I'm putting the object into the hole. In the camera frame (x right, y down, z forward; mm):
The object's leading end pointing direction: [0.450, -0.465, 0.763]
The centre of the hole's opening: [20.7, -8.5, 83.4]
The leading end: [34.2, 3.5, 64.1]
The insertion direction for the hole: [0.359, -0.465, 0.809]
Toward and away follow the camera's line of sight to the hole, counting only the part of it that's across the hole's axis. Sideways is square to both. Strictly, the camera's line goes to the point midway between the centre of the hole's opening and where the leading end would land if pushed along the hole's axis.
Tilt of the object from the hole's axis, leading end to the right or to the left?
right
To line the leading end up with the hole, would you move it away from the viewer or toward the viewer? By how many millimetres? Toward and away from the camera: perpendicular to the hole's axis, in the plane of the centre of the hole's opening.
2 mm toward
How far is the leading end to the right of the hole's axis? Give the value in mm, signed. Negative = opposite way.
+21
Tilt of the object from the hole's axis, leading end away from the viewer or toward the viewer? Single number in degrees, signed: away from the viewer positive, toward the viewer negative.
-1
